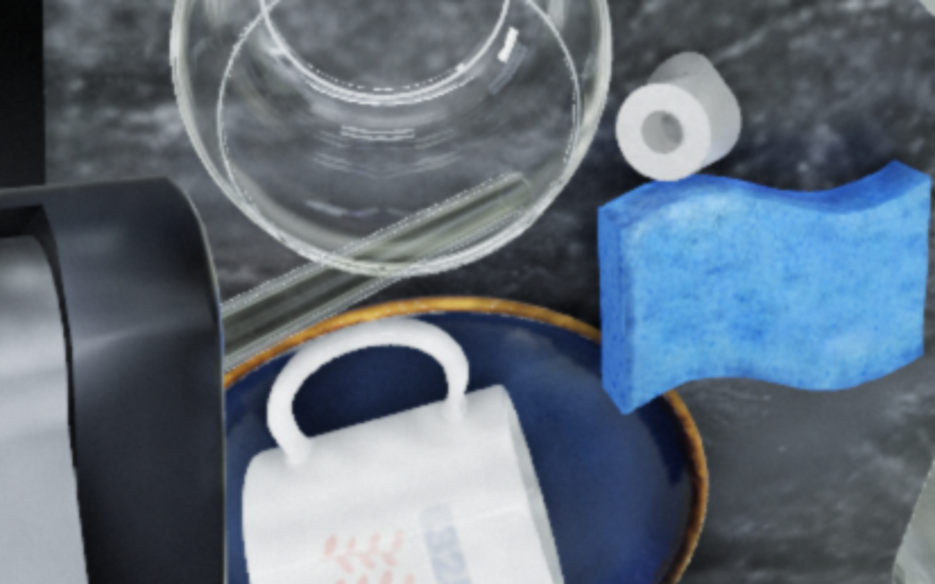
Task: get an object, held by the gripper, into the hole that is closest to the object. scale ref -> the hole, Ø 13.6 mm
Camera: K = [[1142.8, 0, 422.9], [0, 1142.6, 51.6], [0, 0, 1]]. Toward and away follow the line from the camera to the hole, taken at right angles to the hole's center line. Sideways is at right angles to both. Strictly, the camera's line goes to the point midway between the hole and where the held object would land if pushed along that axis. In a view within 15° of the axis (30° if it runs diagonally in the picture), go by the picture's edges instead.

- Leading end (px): (516, 191)
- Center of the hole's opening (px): (662, 132)
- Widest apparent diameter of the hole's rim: 44 px
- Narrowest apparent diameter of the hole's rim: 41 px
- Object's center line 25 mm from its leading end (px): (465, 217)
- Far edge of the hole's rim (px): (643, 139)
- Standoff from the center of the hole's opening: 94 mm
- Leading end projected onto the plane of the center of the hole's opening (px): (656, 133)

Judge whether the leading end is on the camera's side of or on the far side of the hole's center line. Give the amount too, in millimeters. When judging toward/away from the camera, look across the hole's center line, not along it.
2 mm to the far side

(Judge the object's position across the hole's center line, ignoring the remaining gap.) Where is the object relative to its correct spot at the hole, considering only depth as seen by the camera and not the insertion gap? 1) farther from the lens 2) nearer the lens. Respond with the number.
1
